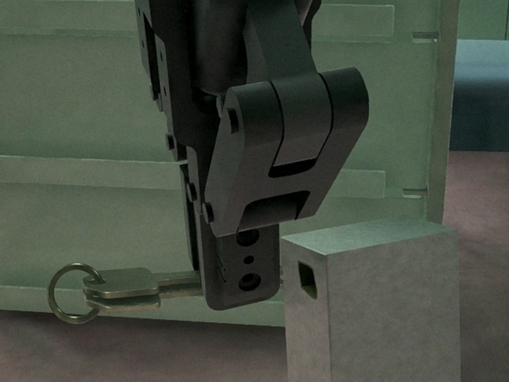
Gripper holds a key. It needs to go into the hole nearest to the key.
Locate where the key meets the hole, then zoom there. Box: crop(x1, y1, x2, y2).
crop(240, 220, 340, 320)
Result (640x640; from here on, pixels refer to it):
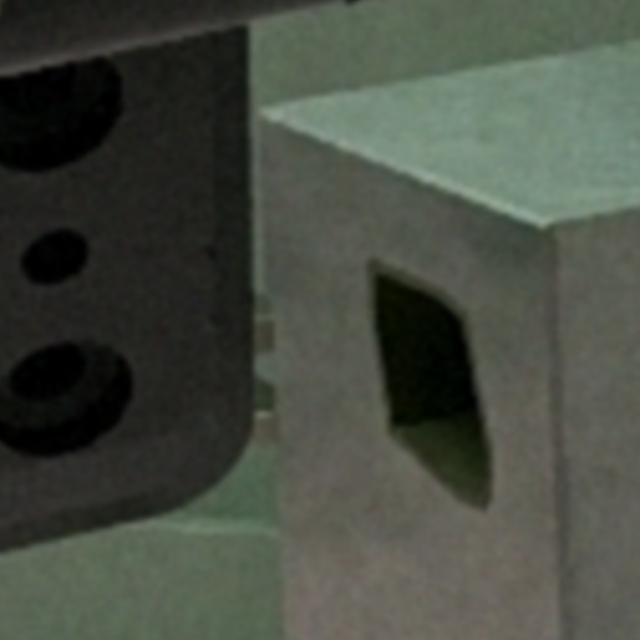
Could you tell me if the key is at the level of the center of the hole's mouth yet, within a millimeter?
no
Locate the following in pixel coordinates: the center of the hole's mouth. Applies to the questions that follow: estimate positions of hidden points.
(430, 385)
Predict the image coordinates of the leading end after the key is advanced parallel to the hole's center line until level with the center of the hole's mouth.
(425, 331)
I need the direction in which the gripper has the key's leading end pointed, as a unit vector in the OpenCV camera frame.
[0.95, -0.04, 0.31]
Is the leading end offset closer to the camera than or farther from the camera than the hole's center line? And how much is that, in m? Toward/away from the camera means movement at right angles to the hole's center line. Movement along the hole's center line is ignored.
0.0007 m closer
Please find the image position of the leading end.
(276, 361)
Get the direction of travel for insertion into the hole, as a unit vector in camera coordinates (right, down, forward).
[0.90, -0.13, 0.42]
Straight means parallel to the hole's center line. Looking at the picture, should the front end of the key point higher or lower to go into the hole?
higher
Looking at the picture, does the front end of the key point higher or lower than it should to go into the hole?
lower
